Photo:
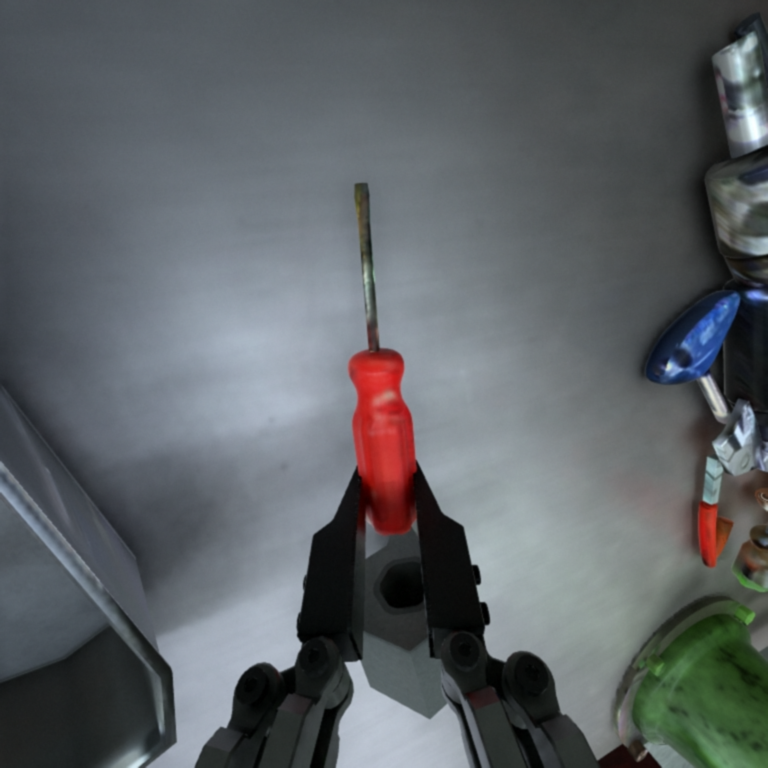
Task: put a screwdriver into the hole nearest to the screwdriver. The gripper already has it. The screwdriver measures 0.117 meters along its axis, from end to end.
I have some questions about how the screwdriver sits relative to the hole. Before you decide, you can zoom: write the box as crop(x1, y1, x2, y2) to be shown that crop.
crop(140, 250, 550, 660)
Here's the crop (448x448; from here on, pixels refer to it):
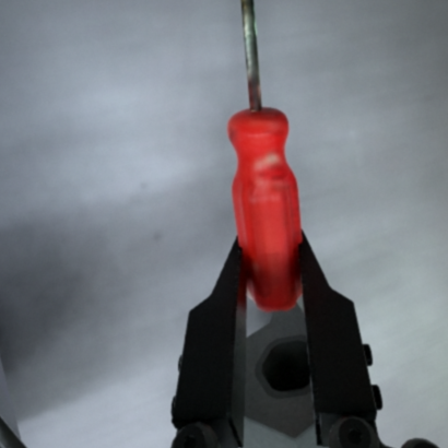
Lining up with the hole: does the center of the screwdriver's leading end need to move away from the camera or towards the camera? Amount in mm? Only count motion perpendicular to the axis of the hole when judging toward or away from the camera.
towards, 0.2 mm
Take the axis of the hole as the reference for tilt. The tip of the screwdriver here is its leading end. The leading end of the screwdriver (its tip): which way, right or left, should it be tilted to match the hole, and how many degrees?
Right, 7.6°
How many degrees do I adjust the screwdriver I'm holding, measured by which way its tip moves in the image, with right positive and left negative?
7.6°
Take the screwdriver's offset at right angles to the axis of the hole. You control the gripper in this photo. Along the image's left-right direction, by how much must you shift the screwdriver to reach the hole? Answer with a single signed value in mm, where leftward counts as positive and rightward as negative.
+1.7 mm
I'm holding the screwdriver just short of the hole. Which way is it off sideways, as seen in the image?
Right.
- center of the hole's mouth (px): (290, 364)
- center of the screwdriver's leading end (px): (276, 298)
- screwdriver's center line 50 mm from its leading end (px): (262, 167)
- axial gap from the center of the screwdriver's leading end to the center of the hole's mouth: 30.8 mm
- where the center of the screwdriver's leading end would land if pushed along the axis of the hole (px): (294, 362)
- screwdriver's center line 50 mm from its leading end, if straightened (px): (241, 171)
